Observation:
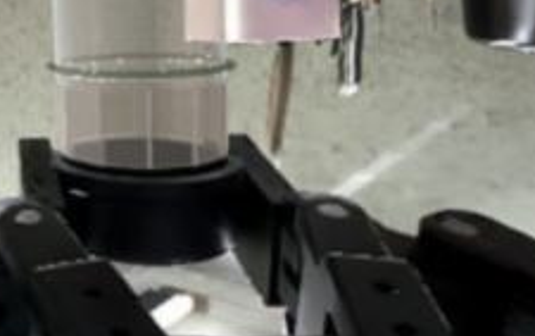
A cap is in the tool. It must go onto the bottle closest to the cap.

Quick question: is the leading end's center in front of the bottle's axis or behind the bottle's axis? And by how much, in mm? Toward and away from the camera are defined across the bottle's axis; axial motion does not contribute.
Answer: behind, 5 mm
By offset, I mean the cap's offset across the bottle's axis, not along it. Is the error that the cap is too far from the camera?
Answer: Yes
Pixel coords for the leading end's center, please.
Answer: (143, 156)
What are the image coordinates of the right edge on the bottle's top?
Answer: (228, 148)
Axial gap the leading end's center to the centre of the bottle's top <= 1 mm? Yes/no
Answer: no
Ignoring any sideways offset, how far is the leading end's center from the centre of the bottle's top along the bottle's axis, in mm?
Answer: 3 mm
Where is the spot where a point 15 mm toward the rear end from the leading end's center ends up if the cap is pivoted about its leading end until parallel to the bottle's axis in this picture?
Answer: (143, 223)
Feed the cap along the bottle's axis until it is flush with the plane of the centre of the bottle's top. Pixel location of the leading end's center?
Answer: (142, 142)
